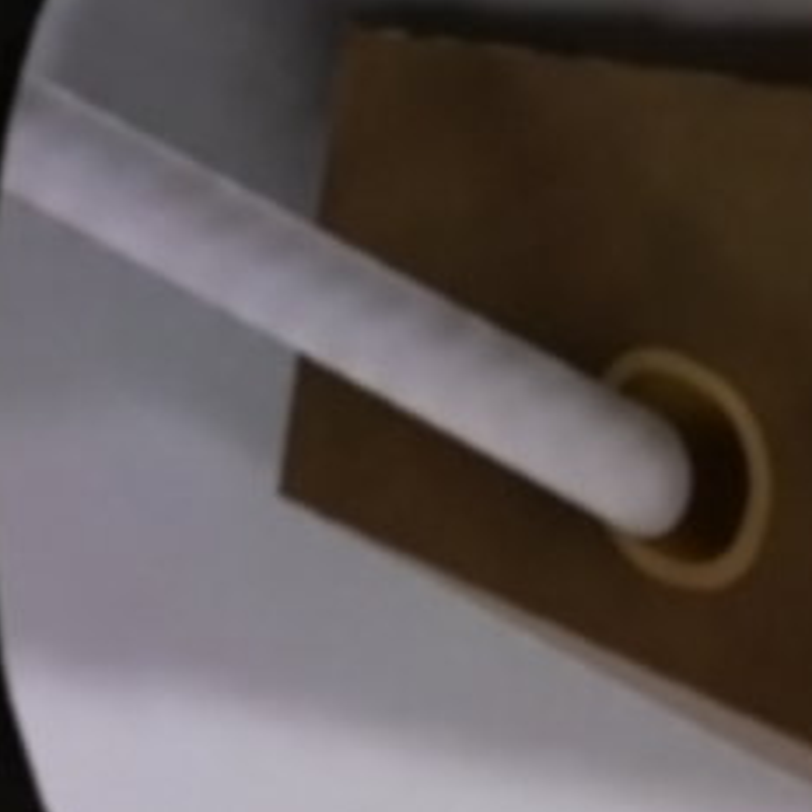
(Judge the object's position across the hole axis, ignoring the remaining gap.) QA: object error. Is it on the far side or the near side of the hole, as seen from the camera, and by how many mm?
Far side, 1.7 mm

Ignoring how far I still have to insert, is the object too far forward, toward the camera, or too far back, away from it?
It's too far back.

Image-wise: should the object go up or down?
Up
